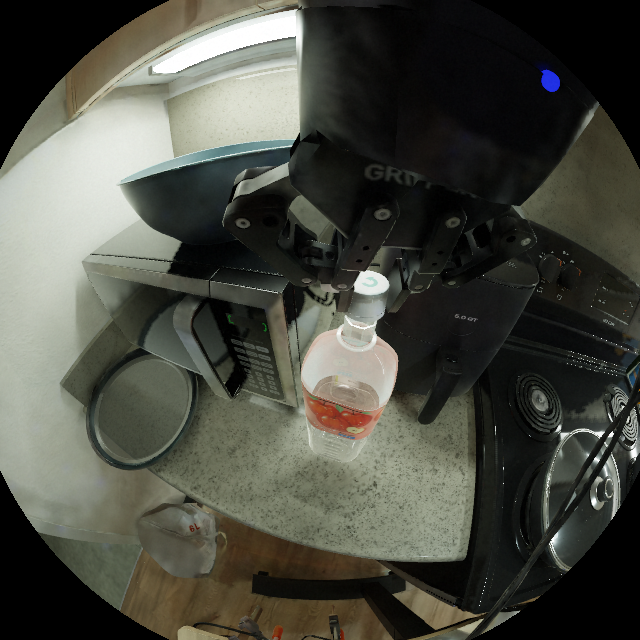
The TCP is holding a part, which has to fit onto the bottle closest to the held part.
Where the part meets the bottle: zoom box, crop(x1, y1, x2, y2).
crop(320, 260, 420, 360)
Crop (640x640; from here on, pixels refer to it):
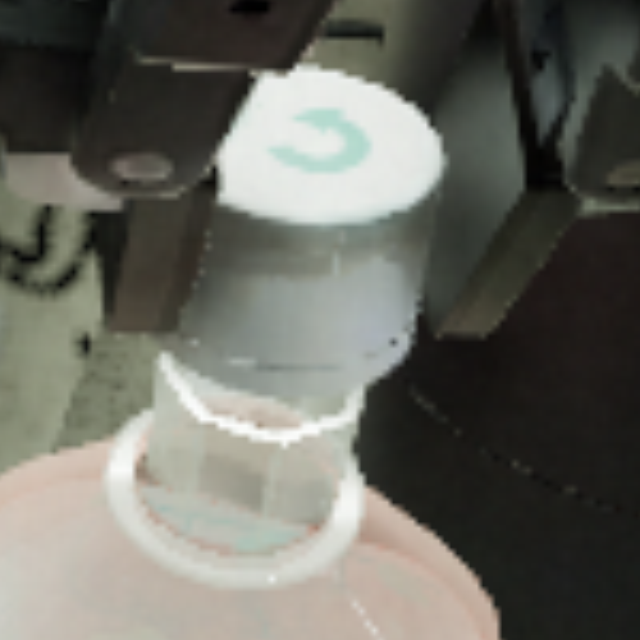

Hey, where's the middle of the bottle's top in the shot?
(267, 364)

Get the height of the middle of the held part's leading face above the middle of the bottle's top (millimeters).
9.2

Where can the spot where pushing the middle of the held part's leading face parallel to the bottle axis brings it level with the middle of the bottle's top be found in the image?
(266, 365)

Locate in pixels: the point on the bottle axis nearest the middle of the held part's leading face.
(277, 305)

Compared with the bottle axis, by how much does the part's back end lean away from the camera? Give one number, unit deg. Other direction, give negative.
1

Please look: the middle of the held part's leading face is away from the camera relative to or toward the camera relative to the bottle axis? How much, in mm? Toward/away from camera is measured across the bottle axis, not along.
0.3 mm toward
